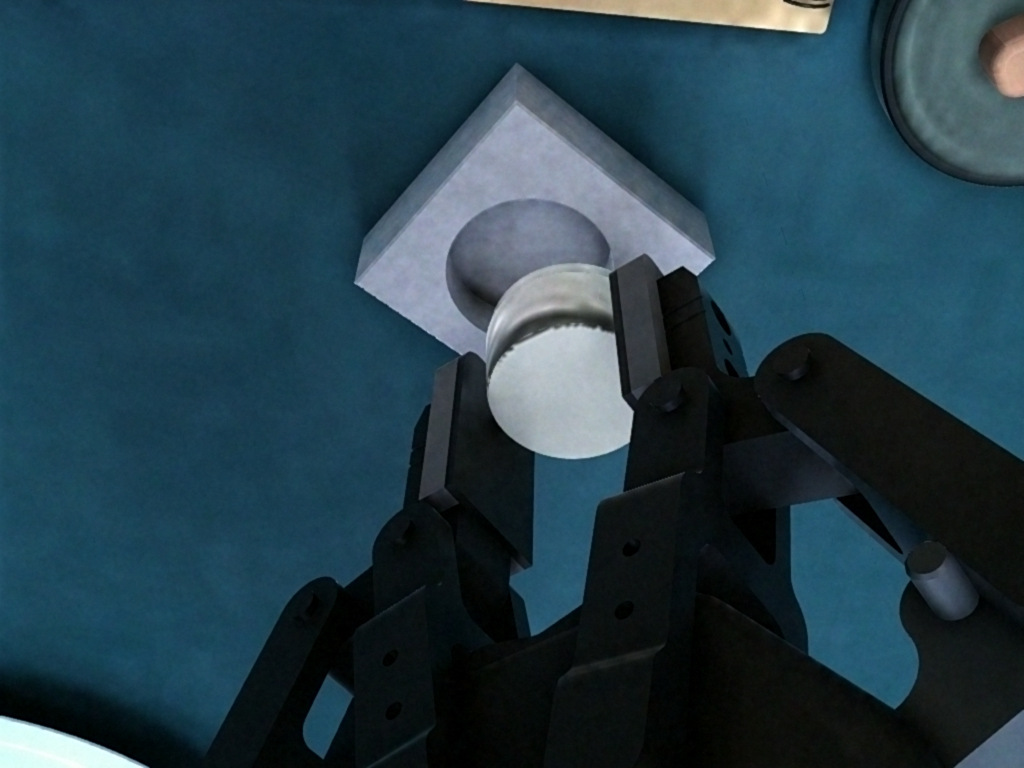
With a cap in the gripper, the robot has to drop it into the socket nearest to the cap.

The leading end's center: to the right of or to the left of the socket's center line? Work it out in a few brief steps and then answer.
Leading end at (571, 332), socket at (529, 273)
Gap along the axis ≈ 21.0 mm
Pushed straight in, it lands at (568, 272)
Its miss has a component of 38.5 px to the right
Scale that way ≈ 5.07 px/mm
Offset = 38.5 / 5.07 = 7.6 mm
=> Right
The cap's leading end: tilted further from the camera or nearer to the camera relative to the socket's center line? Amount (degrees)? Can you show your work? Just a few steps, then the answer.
If it were straight, the cap would be seen about 34° from end-on
It's seen about 35° from end-on
Its rear end leans 35 - 34 = 1° further from the camera, so its leading end points nearer to the camera
=> Nearer, 1°
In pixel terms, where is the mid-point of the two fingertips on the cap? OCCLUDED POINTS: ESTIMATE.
(570, 368)
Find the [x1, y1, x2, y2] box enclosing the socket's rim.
[445, 199, 614, 342]
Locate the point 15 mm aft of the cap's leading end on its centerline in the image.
(573, 381)
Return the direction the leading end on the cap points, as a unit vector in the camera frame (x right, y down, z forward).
[0.02, -0.60, 0.80]
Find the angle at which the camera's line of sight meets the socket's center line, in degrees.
31°
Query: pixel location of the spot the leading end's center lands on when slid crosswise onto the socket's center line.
(530, 333)
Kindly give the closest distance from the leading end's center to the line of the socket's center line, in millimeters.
7.6 mm
